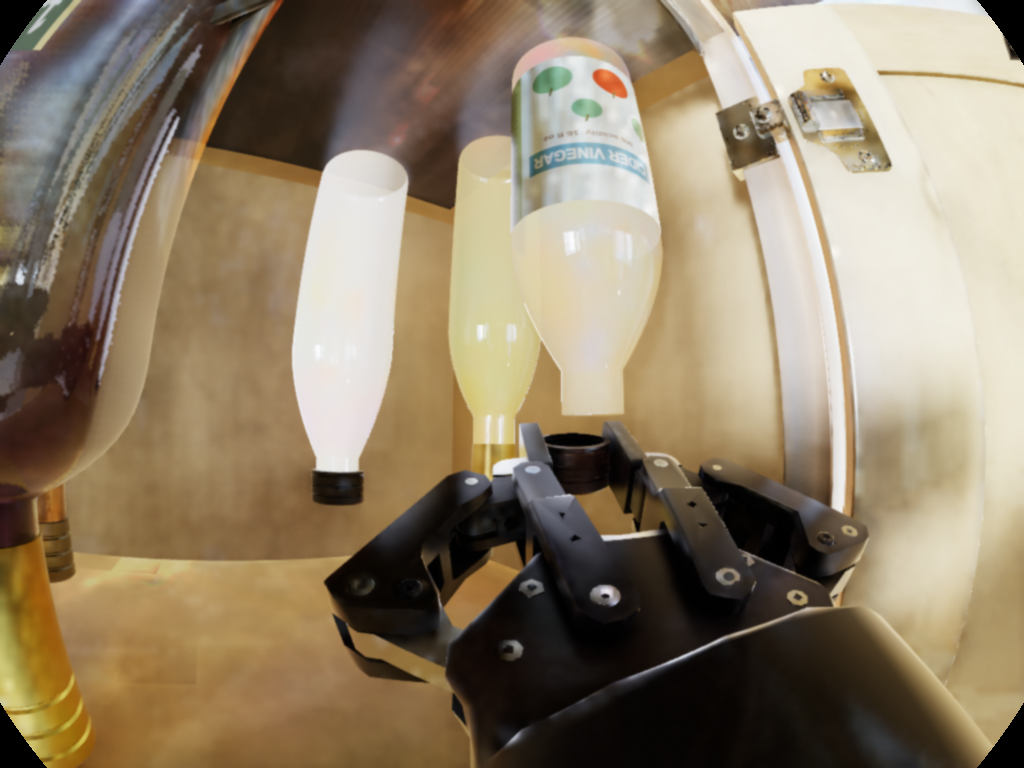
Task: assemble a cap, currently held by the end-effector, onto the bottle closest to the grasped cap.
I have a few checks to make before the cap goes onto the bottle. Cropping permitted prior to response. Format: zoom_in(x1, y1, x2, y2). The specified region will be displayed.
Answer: zoom_in(470, 300, 660, 490)
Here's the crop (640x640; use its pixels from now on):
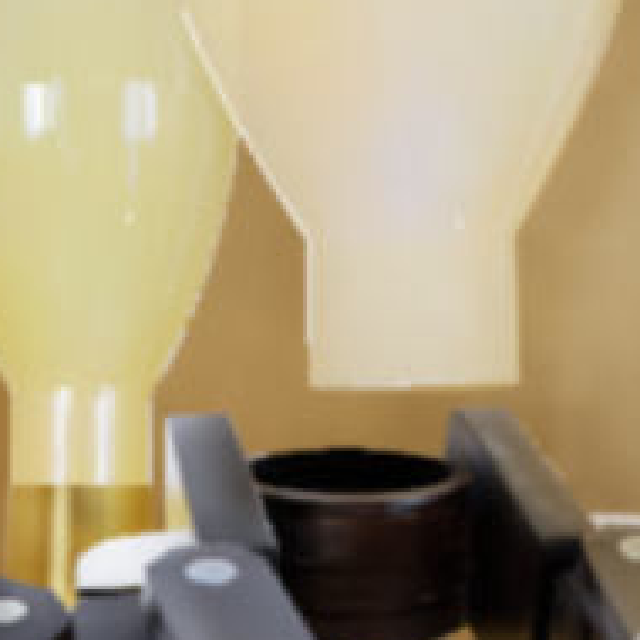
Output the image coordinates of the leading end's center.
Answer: [348, 470]
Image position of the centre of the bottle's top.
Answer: [414, 385]
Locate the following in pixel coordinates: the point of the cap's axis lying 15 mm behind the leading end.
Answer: [345, 593]
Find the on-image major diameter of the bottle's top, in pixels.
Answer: 208 px
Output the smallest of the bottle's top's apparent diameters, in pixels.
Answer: 13 px
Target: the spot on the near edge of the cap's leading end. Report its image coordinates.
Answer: [344, 499]
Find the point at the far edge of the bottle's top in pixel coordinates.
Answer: [412, 391]
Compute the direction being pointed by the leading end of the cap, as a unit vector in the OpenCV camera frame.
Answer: [-0.01, -1.00, -0.08]
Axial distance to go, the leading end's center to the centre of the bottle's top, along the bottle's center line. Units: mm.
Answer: 9.9 mm
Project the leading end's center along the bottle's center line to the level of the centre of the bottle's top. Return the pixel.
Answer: [347, 385]
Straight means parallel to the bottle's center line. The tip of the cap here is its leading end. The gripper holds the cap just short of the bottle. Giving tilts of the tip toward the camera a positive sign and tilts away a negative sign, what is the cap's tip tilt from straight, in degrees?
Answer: +12°
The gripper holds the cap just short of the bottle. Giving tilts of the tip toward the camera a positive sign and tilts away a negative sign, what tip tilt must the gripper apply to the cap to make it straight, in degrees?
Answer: -12°
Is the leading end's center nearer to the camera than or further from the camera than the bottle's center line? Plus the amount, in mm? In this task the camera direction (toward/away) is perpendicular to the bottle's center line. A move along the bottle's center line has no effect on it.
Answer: Hard to tell from this view: somewhere between 24.0 mm nearer and 2.0 mm further. A closer look or another angle would help.
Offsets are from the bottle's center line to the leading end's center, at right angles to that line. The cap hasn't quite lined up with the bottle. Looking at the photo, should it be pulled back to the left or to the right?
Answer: It should be pulled back to the right.
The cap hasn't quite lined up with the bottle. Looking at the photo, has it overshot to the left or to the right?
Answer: It has overshot to the left.
